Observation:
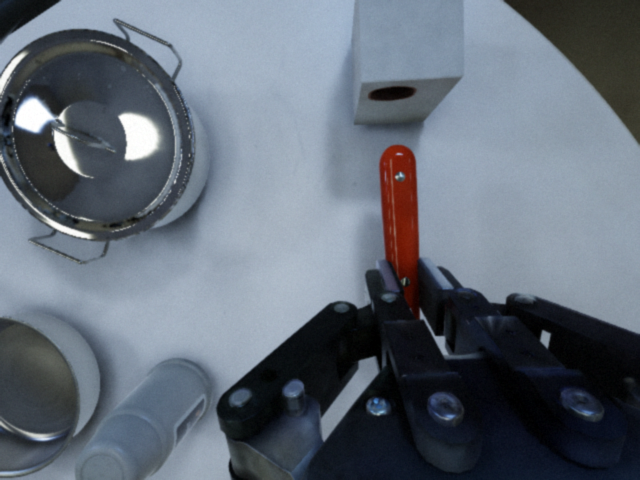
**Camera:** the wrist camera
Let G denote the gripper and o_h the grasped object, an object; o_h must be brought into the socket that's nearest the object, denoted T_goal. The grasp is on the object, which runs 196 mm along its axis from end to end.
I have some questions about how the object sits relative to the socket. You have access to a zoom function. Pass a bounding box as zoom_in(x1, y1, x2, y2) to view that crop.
zoom_in(250, 80, 500, 330)
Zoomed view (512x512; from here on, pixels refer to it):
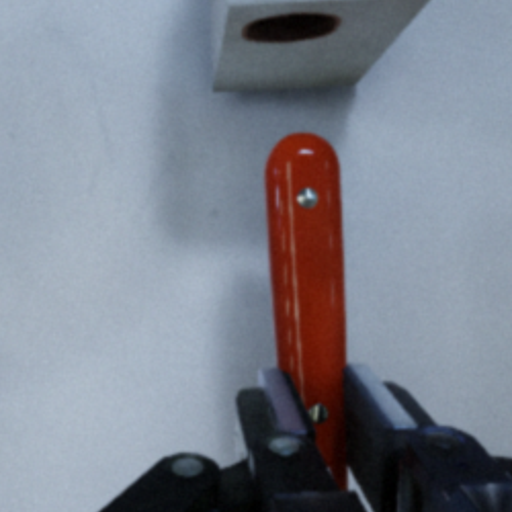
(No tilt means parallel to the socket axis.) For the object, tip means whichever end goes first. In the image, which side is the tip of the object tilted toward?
Left
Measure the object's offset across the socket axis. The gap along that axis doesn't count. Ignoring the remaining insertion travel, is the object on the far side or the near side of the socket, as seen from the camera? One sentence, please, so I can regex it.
It is on the far side.
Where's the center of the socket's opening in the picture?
(290, 28)
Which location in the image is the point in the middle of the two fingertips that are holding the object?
(308, 402)
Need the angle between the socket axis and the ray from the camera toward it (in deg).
70
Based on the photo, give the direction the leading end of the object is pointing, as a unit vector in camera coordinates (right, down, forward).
[-0.05, -1.00, -0.01]
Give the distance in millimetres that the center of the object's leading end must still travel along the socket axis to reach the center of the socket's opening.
22.5 mm
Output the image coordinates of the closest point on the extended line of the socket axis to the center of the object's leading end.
(292, 127)
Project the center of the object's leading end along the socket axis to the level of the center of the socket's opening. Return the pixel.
(297, 37)
